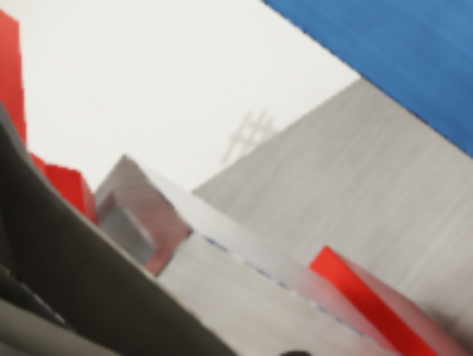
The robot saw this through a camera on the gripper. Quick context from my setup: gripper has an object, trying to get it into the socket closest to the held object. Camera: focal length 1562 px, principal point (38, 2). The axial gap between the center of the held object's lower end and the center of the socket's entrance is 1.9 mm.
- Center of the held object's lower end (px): (88, 234)
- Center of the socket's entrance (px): (108, 251)
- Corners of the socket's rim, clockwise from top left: (111, 194), (155, 247), (104, 312), (64, 255)
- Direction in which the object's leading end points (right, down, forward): [0.75, 0.52, 0.41]
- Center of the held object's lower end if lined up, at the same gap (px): (97, 245)
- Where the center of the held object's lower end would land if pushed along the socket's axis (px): (98, 240)

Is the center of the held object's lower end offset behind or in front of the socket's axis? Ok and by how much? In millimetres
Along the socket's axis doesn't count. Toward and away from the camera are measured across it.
Behind, 3.1 mm

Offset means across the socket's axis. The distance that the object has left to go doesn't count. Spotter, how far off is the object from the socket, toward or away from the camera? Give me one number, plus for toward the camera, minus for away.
-3.1 mm

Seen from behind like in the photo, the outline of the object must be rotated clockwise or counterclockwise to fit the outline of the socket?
counterclockwise

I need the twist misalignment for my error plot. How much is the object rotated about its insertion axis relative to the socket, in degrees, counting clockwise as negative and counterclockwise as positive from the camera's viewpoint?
-20°

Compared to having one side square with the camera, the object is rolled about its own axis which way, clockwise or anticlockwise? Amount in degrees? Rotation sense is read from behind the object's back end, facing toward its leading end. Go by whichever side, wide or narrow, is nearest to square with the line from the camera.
Clockwise, 33°

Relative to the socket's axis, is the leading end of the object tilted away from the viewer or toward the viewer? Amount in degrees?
Toward, 5°
